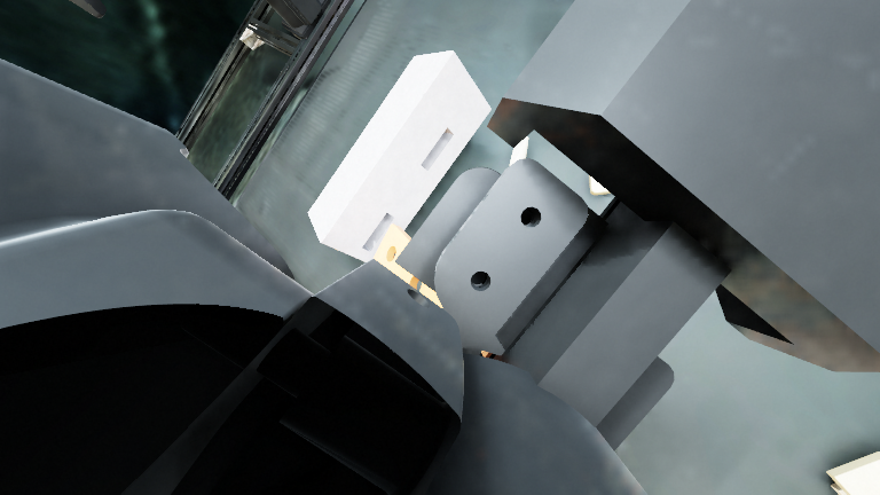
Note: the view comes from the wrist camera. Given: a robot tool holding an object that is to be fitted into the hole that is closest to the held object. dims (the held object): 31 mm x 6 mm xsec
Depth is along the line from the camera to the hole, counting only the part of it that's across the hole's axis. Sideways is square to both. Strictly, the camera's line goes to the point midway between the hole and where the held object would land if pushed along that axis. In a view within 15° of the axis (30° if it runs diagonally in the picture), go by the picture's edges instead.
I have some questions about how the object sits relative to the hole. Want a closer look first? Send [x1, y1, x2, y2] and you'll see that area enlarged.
[330, 170, 490, 330]
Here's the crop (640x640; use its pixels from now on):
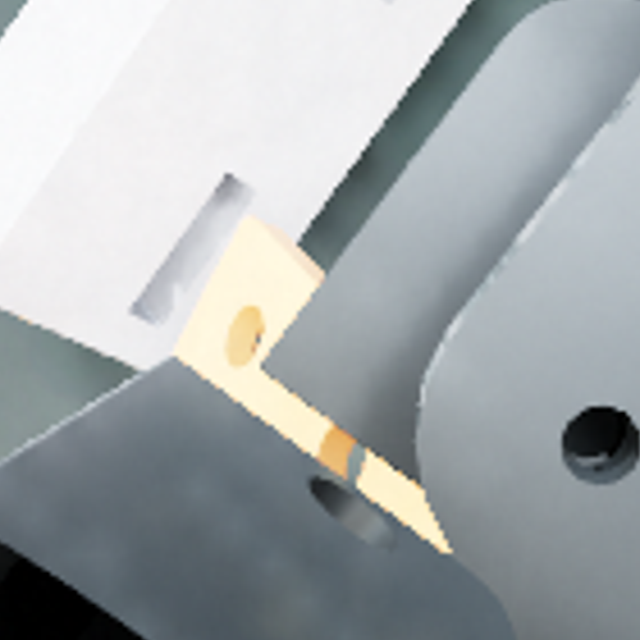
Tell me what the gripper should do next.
Twist the object 8° clockwise, as seen from its tail end. Then guide it straight in.
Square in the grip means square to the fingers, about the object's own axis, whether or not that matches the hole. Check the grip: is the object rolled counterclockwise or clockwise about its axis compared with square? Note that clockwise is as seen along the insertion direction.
counterclockwise
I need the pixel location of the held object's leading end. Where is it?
x=221, y=288
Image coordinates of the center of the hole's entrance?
x=193, y=251
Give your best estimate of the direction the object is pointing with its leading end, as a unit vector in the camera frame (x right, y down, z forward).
[-0.50, -0.46, 0.73]
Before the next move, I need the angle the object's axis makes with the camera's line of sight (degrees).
34°
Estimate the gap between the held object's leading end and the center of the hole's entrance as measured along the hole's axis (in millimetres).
15.0 mm
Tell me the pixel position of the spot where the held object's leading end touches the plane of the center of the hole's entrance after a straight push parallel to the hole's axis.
x=192, y=253
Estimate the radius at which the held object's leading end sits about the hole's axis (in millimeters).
0.4 mm
